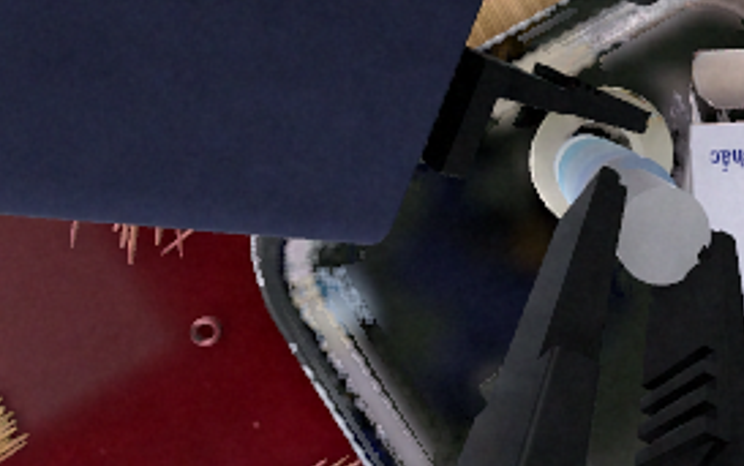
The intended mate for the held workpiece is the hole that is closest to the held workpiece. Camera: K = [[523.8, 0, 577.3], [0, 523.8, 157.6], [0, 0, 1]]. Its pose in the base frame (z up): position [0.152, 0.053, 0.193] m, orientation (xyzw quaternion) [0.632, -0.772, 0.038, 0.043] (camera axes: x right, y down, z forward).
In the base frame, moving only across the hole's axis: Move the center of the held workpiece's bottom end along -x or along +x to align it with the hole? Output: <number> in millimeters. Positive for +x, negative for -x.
1.6

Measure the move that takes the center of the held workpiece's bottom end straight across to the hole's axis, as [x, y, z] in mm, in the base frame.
[1.6, -6.9, 0.0]

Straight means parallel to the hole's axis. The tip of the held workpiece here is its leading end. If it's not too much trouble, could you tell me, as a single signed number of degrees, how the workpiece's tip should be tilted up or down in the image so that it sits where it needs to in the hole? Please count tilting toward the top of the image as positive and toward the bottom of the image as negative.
-7°

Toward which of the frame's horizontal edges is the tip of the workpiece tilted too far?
Toward the top edge

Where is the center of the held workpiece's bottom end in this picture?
[585, 167]

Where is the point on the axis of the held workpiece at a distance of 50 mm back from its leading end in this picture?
[617, 195]

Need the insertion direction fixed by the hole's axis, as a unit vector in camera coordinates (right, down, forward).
[-0.11, 0.00, 0.99]

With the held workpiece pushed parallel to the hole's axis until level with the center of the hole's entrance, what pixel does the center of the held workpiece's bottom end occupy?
[584, 166]

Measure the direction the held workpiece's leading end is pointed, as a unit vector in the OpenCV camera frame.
[-0.14, -0.12, 0.98]

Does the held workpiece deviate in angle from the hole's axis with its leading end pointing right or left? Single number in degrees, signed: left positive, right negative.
1

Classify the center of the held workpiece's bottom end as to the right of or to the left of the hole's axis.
left

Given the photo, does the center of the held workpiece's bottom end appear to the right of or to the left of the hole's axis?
left

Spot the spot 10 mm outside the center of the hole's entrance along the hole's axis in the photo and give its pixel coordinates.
[608, 157]

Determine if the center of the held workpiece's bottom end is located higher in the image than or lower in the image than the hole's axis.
lower

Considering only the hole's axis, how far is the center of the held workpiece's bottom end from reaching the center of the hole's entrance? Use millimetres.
Unclear from nearly end-on: about 0 to 18 mm. A side view would settle it.

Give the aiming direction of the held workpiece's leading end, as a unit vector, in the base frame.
[0.12, 0.00, -0.99]

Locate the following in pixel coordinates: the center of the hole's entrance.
[603, 158]

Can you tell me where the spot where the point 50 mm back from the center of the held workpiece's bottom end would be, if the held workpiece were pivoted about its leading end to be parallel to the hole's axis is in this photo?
[613, 169]

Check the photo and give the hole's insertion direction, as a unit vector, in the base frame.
[0.00, 0.00, -1.00]
